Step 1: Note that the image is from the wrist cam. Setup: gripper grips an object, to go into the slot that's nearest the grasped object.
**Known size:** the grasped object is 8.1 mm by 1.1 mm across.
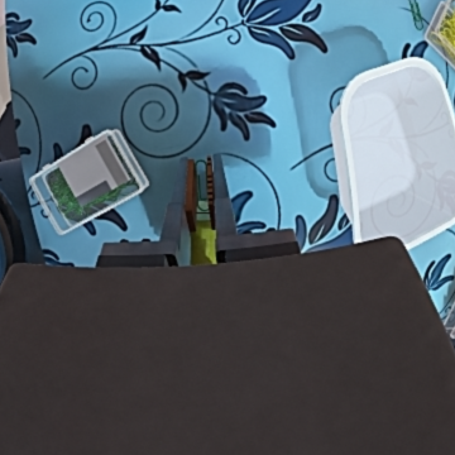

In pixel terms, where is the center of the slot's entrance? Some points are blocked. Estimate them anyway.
(201, 213)

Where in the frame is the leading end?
(204, 211)

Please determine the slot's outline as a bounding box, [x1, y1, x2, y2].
[192, 212, 209, 213]

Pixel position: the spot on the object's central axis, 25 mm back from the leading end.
(202, 167)

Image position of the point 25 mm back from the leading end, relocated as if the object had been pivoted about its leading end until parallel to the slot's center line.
(205, 166)

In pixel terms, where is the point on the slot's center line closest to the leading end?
(201, 210)

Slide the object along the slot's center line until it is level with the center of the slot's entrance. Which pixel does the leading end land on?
(204, 214)

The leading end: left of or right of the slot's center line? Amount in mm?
Right, 1.8 mm

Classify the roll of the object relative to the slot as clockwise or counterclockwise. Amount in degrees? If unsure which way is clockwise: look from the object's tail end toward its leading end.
Unclear from this view: probably between 13° clockwise and 27° counterclockwise. A closer look or another angle would help.

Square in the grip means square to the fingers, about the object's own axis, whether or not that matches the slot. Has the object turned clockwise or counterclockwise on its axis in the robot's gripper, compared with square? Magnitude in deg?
Hard to tell from this view: probably between 25° clockwise and 14° counterclockwise. I'd look again from closer, or from another side.

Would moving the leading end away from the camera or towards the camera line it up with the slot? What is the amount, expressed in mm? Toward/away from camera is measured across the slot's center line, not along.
Can't tell exactly from this view: somewhere between 1.0 mm towards and 11.0 mm away. A closer look or another angle would help.

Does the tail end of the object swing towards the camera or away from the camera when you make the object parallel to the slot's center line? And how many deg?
Away, 8°

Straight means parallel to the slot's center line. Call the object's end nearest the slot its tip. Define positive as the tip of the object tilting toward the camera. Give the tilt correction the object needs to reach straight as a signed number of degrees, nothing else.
8
